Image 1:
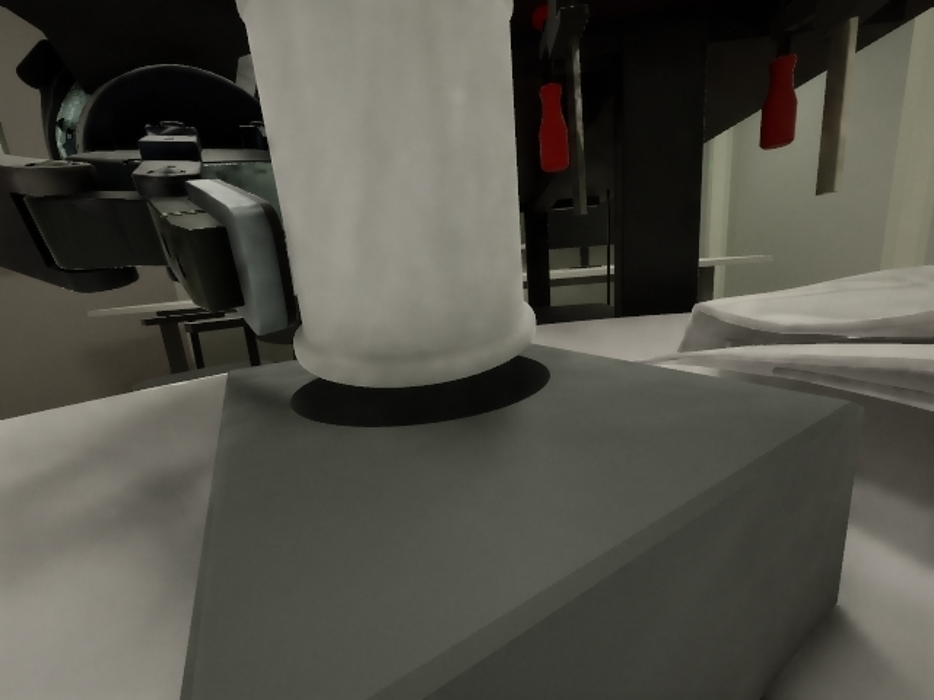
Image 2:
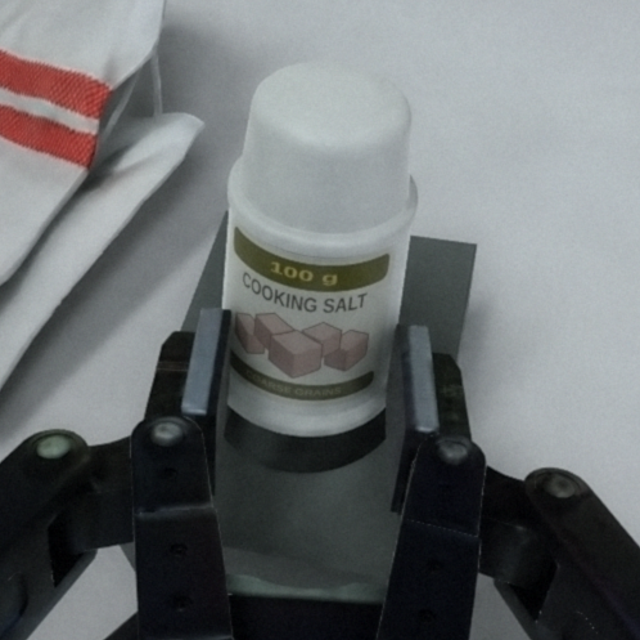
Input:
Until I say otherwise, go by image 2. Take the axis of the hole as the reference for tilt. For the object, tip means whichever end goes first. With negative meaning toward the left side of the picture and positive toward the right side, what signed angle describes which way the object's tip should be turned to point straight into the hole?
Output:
+9°
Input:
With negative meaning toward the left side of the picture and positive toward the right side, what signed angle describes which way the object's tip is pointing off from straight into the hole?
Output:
-9°
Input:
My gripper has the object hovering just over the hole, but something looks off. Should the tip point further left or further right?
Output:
Further right.
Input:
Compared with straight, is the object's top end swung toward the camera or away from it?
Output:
The top end is swung away from the camera.
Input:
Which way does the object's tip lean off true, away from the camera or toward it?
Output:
Toward
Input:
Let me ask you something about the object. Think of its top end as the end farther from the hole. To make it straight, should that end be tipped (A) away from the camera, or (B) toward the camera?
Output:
B
